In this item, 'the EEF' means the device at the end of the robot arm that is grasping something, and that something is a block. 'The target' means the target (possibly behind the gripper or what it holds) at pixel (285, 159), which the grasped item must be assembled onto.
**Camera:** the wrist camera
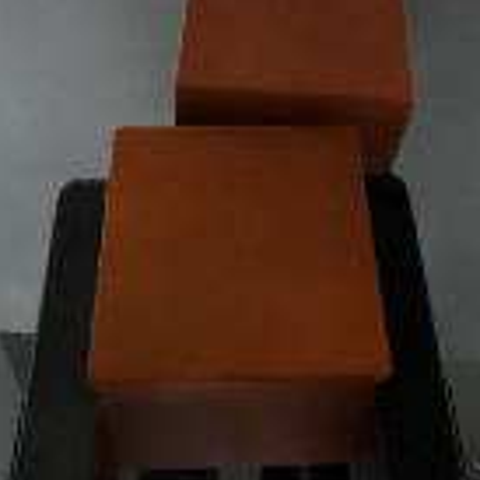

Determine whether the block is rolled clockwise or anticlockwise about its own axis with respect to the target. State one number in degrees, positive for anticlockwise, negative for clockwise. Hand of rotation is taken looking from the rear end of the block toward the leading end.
0
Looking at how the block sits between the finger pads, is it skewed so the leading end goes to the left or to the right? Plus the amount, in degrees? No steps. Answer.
0°
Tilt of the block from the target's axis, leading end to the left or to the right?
left
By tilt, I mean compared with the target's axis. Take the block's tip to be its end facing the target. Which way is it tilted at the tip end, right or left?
left
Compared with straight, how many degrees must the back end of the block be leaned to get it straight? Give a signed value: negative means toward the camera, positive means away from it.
+2°
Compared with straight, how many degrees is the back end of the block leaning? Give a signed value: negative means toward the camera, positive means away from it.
-2°
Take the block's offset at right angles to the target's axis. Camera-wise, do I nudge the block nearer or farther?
nearer
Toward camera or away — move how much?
2.6 mm toward the camera.
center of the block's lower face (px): (232, 188)
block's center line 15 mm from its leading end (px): (235, 317)
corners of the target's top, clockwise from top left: (172, 83), (419, 101), (376, 220), (174, 207)
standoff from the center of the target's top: 2.6 mm
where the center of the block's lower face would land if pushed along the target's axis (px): (233, 168)
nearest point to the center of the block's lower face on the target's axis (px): (284, 179)
